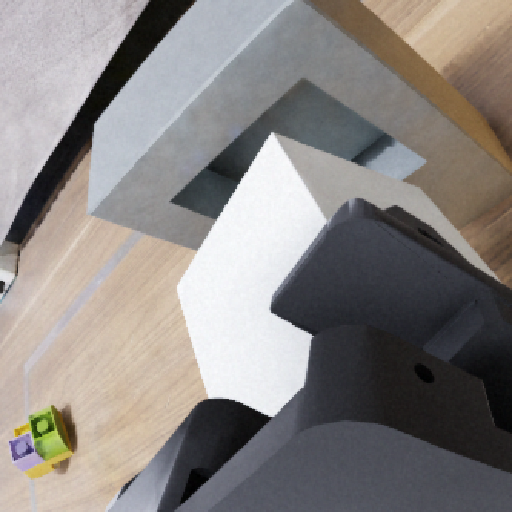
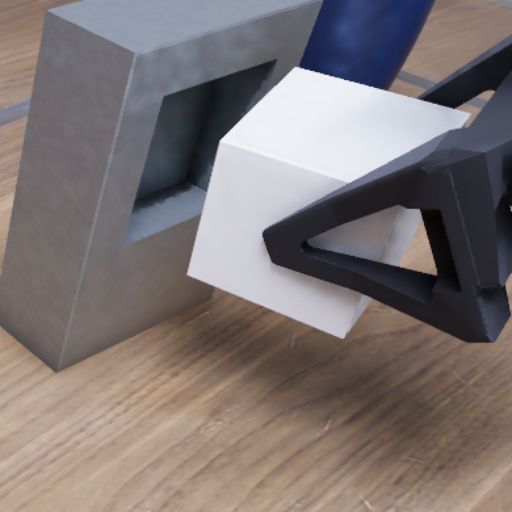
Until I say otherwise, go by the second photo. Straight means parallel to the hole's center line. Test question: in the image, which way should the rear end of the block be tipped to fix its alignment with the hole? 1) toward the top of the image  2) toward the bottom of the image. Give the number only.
2

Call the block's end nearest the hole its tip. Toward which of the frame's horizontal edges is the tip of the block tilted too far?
Toward the bottom edge

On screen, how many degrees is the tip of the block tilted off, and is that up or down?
9.1°, down

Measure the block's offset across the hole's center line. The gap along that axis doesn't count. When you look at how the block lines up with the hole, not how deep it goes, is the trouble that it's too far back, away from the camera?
No

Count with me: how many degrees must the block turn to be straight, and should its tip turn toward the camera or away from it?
11.9 degrees, away from the camera.

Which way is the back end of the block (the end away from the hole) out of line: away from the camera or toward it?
Away from the camera

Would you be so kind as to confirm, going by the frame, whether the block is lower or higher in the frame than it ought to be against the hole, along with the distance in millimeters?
Higher, 1.5 mm

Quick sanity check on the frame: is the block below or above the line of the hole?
Above

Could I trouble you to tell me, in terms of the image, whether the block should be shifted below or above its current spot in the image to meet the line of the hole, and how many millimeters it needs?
Below, 1.5 mm
